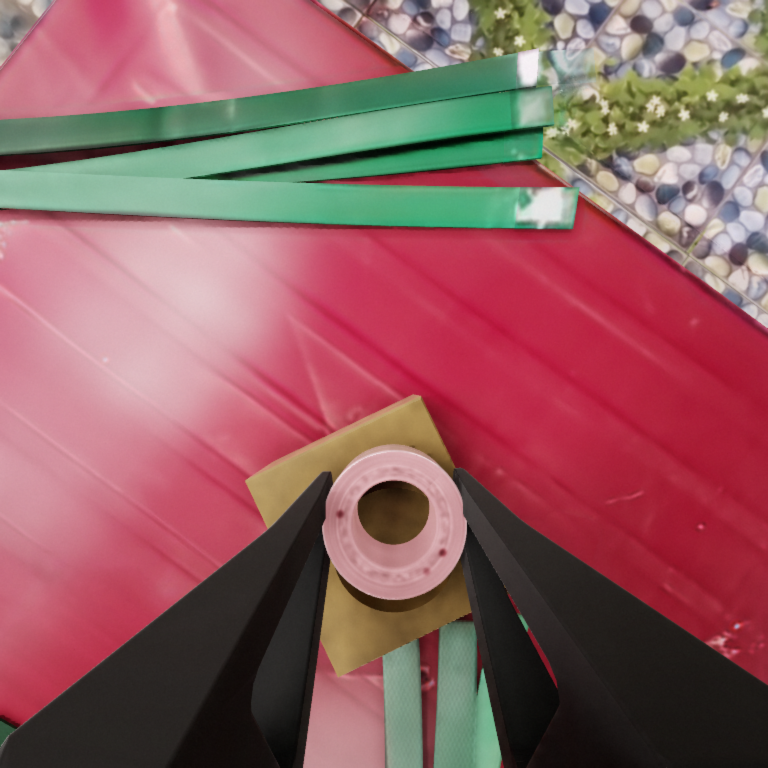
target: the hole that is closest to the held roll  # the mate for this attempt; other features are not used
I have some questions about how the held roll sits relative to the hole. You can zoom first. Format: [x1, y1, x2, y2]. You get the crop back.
[240, 280, 600, 640]
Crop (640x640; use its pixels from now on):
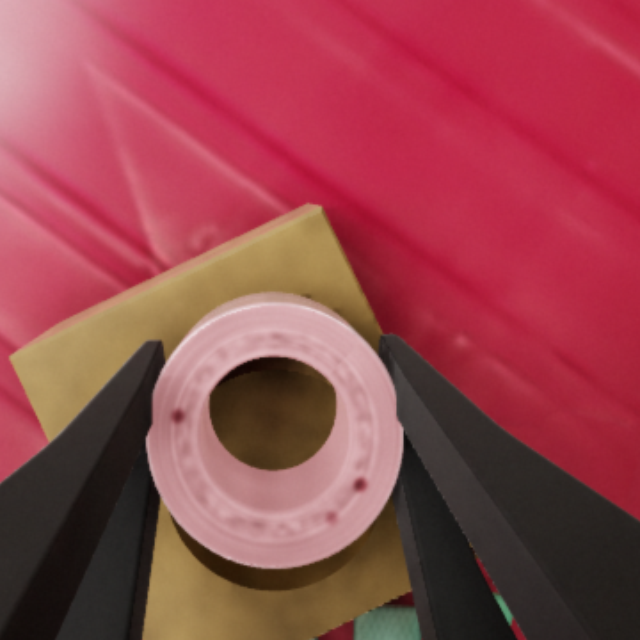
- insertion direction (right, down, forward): [-0.01, 0.01, 1.00]
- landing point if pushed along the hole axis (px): (272, 397)
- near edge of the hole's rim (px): (265, 370)
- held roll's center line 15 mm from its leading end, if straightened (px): (275, 437)
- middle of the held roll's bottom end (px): (272, 403)
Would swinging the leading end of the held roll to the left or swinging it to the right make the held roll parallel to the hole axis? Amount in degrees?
left, 1°
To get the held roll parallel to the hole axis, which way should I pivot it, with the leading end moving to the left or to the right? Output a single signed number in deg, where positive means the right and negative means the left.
-1
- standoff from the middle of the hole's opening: 3 mm
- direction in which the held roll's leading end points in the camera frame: [0.01, 0.08, 1.00]
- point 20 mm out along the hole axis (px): (279, 543)
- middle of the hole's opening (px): (274, 480)
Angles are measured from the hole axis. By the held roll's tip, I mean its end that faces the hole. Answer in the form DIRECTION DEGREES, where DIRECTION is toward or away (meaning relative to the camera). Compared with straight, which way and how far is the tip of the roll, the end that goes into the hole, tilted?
away 4
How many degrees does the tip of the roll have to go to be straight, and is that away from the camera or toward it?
4°, toward the camera
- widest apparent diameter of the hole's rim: 221 px
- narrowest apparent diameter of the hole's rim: 218 px
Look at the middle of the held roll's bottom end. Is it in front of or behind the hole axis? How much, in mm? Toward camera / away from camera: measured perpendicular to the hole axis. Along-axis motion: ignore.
in front, 16 mm
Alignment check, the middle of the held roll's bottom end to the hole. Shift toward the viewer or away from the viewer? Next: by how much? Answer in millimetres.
away, 16 mm
